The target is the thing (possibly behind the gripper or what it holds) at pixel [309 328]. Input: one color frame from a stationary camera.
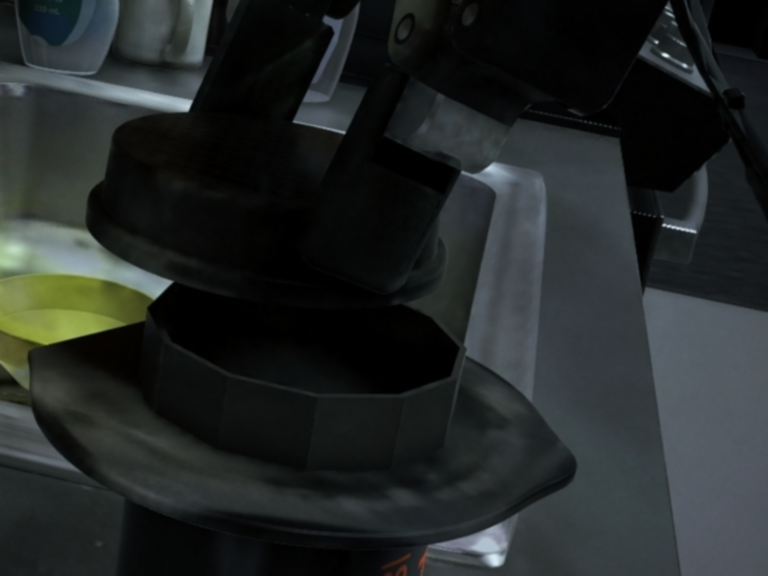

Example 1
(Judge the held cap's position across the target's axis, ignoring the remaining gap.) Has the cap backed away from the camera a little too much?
Yes

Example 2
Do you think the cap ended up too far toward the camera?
No

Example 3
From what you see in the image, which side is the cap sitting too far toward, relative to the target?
The left

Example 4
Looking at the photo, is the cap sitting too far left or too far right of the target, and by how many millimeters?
Too far left, 10.9 mm

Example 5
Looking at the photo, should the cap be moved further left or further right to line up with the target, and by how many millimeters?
Further right, 10.9 mm
